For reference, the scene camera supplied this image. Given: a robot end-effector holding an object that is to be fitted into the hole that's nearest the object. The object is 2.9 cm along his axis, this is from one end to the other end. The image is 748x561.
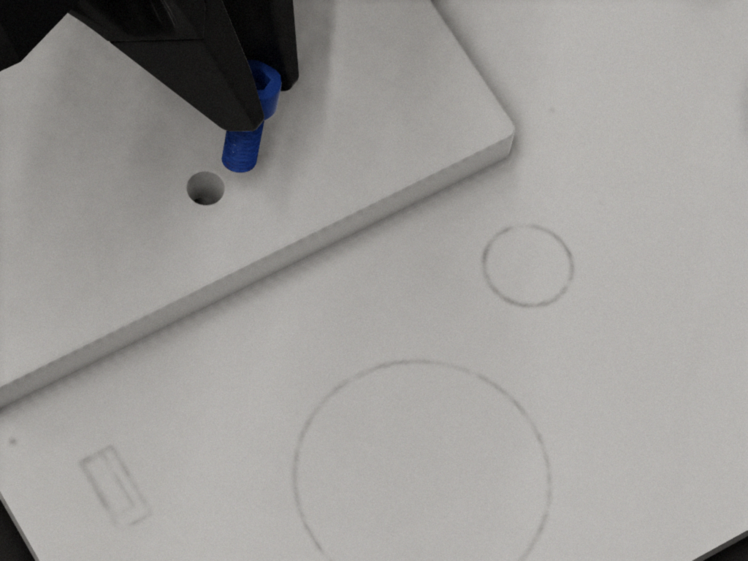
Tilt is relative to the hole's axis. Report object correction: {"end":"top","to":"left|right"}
{"end":"top","to":"left"}
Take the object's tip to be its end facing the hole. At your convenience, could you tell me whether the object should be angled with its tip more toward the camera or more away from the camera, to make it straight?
Away
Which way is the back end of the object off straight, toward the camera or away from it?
Away from the camera, by 15°.
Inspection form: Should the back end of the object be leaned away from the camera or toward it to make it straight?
The back end should be leaned 15° toward the camera.
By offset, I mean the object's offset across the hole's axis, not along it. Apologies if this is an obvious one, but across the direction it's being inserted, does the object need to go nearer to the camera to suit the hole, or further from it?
nearer
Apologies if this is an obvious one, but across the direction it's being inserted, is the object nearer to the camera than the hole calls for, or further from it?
further
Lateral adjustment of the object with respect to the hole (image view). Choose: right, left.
Left
